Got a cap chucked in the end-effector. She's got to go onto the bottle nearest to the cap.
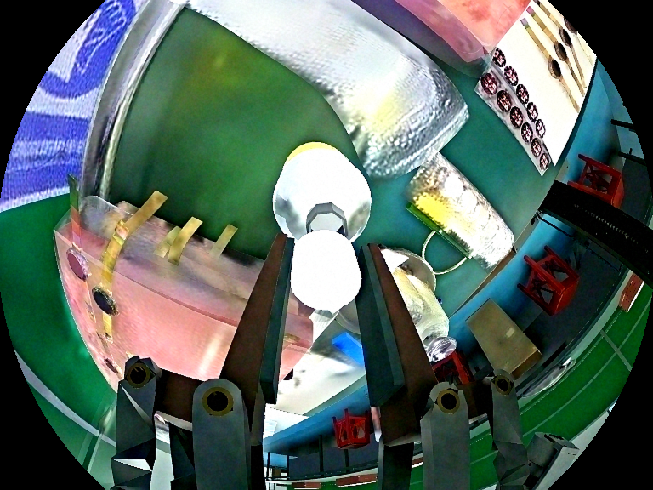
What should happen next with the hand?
Swing the cap's rear end 5° nearer to the camera, pivoting on its leading end. Shift the cap 2.9 mm to the right and 2.3 mm nearer to the camera. Then push it straight on.
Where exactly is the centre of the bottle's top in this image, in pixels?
(326, 230)
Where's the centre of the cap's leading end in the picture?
(323, 257)
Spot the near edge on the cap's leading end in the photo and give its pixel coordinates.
(320, 230)
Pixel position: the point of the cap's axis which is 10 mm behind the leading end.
(323, 271)
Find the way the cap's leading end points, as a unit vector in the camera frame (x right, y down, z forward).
[-0.04, -0.54, 0.84]
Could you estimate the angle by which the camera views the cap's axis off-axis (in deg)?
36
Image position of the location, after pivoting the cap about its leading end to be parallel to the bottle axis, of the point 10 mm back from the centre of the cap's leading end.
(324, 270)
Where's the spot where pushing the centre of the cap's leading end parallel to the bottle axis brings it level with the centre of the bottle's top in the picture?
(321, 234)
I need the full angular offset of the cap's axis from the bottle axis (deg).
5
